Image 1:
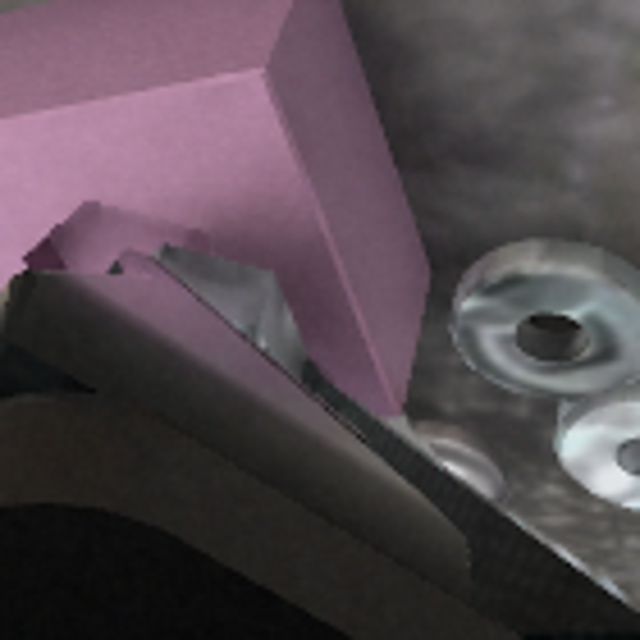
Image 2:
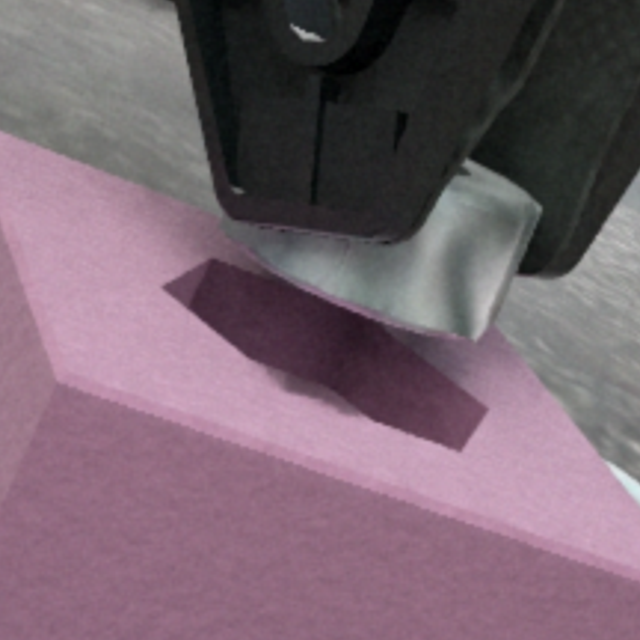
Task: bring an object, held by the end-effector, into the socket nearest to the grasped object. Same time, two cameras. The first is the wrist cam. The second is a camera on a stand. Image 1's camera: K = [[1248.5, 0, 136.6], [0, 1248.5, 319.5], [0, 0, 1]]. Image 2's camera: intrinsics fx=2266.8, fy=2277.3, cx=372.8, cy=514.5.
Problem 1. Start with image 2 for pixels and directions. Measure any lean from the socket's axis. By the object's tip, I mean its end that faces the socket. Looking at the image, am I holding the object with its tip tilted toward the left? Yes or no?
No
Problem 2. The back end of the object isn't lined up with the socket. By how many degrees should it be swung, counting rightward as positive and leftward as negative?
+5°
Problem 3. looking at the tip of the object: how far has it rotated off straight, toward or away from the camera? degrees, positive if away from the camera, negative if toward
-3°
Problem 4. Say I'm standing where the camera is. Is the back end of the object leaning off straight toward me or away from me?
Away
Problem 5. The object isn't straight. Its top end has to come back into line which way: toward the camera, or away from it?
toward
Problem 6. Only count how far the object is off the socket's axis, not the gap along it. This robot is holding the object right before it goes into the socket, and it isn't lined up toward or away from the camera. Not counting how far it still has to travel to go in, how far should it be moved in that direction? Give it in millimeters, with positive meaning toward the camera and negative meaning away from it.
+8 mm
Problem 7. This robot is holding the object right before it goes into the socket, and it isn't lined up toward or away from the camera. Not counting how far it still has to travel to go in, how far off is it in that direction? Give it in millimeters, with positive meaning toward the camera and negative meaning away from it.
-8 mm
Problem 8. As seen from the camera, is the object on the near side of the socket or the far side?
far
